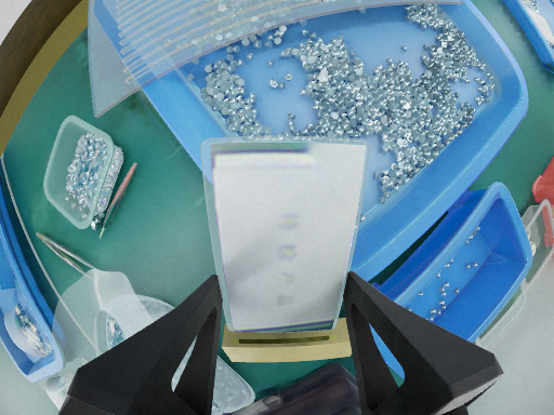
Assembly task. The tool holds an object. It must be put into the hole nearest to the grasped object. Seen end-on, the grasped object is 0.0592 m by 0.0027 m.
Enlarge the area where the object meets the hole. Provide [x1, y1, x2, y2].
[90, 75, 430, 415]
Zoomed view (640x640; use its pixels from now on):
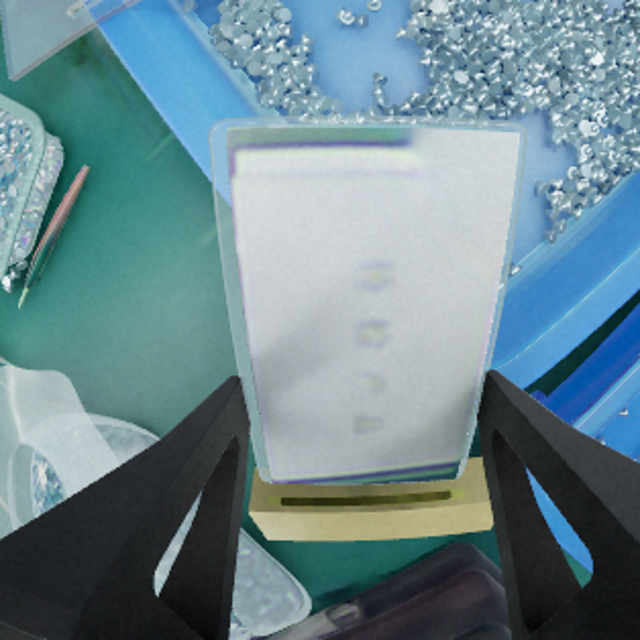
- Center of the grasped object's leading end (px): [361, 482]
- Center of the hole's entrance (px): [365, 500]
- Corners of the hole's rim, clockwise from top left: [281, 497], [451, 490], [452, 499], [280, 506]
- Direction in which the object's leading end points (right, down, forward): [-0.01, 0.90, 0.43]
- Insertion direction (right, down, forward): [0.08, 0.82, 0.57]
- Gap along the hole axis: 28.6 mm
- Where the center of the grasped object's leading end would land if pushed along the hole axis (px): [367, 517]
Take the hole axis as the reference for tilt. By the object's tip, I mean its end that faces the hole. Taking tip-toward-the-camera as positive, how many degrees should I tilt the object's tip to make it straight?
-8.8 degrees
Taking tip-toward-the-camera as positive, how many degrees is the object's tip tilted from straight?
8.8 degrees
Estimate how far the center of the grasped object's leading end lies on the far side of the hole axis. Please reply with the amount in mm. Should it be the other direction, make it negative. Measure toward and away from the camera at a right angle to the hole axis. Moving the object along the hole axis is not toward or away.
-6.7
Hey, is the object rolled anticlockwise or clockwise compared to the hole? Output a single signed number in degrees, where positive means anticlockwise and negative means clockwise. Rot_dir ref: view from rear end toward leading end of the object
1.5
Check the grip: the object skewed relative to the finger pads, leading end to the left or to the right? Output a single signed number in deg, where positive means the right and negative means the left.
-1.2
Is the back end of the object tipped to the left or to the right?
right
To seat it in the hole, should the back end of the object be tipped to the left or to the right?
left
